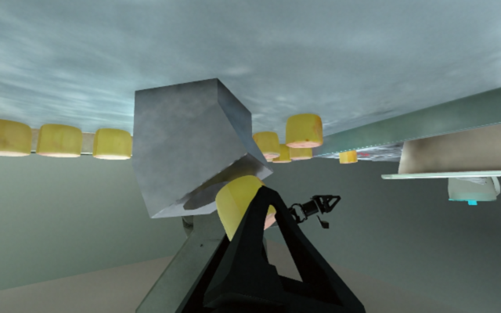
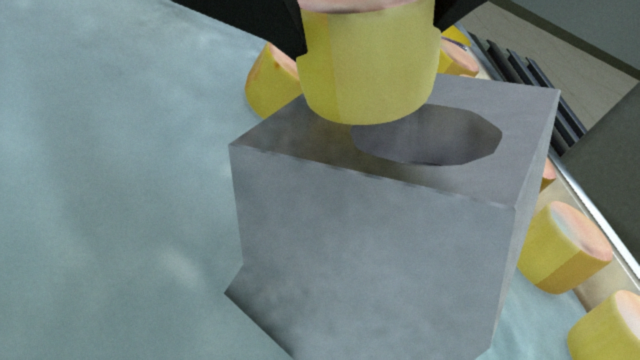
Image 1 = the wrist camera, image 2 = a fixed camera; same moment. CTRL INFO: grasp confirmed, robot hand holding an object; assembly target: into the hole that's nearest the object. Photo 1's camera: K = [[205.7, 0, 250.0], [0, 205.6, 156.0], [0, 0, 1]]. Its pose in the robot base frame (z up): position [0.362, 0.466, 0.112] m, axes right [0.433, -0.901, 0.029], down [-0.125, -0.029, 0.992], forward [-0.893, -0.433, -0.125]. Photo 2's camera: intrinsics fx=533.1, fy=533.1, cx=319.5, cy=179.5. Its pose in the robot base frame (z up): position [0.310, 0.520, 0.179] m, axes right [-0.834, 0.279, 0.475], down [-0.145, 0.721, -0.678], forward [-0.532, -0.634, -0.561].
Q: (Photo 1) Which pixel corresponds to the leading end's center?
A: [236, 187]

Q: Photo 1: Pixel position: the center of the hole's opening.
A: [209, 196]

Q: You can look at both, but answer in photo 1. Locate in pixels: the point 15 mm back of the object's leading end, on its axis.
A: [245, 205]

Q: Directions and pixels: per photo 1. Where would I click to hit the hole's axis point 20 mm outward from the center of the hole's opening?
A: [221, 221]

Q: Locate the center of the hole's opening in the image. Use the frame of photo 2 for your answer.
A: [424, 131]

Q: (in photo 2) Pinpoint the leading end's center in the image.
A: [368, 98]

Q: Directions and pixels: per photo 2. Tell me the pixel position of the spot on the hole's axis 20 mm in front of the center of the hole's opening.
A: [430, 59]

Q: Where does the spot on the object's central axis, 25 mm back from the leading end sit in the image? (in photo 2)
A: [363, 13]

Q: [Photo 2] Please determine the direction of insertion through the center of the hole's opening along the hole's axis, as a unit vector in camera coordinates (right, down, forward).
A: [0.03, 0.86, 0.51]

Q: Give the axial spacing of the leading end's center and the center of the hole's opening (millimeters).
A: 4.2 mm

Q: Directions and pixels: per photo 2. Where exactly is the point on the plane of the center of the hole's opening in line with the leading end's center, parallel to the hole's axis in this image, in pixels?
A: [368, 111]

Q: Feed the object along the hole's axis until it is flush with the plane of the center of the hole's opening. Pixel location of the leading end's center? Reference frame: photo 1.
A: [233, 183]

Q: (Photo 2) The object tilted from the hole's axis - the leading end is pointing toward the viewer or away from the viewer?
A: Away

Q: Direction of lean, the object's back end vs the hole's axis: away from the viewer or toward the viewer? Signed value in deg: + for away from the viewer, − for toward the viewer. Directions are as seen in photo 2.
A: -7

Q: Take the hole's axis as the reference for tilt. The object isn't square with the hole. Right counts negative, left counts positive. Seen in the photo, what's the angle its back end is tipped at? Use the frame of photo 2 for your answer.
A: 4°

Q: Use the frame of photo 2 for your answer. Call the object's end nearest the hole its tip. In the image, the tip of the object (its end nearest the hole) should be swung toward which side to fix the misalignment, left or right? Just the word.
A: left

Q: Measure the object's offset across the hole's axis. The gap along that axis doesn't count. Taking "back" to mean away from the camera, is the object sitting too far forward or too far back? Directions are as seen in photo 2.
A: too far back

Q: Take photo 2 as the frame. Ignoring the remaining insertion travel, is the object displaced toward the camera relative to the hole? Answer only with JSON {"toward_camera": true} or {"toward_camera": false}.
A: {"toward_camera": false}

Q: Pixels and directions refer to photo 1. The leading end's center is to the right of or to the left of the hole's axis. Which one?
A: Right

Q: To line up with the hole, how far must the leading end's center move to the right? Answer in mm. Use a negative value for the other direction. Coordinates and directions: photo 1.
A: -20.0
